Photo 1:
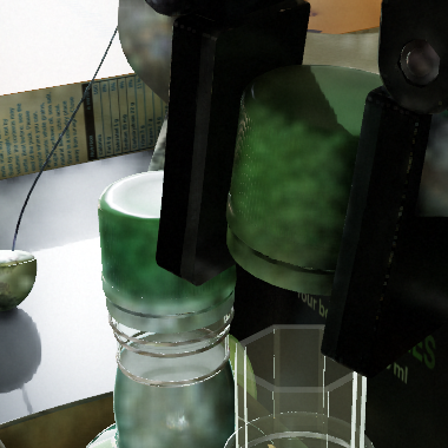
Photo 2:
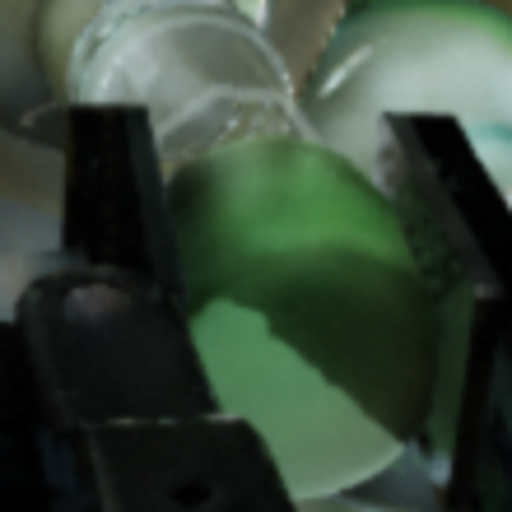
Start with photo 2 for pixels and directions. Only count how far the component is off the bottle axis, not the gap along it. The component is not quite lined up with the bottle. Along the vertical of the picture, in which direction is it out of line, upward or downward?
Downward

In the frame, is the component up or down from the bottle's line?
It's down from the line in the frame.

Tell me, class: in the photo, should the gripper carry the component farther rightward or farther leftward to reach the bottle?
It should carry it farther rightward.

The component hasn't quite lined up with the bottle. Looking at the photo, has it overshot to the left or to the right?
It has overshot to the left.

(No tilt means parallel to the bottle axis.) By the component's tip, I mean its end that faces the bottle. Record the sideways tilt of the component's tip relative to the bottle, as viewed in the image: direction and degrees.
Right, 8°

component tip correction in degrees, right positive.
-8

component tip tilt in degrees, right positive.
8
